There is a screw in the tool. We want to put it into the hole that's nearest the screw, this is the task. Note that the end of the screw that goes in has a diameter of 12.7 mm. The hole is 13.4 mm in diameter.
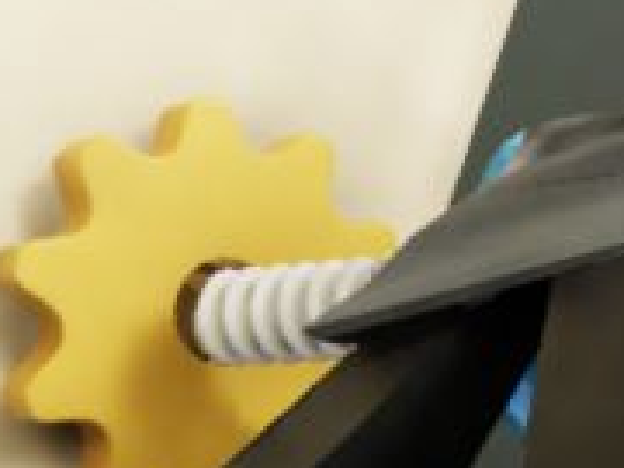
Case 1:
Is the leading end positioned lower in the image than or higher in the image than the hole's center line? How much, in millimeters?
lower, 0.2 mm
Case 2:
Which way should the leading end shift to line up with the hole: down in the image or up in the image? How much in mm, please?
up, 0.2 mm
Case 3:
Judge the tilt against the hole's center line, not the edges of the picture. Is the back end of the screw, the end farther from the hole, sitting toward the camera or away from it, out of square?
Away from it
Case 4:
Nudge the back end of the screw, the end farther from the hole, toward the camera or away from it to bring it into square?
Toward the camera
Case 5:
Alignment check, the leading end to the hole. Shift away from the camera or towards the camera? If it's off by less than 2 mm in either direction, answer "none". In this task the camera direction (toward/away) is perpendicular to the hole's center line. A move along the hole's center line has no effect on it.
away
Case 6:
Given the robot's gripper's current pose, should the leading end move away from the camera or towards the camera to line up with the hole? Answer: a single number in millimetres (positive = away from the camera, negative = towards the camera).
+4.0
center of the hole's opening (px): (225, 312)
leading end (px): (220, 314)
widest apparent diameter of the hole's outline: 107 px
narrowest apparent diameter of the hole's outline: 99 px
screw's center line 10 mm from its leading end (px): (285, 309)
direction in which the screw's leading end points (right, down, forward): [-0.86, 0.07, 0.50]
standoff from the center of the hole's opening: 7.1 mm
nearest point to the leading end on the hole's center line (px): (250, 311)
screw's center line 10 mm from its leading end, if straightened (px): (257, 313)
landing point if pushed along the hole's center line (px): (196, 315)
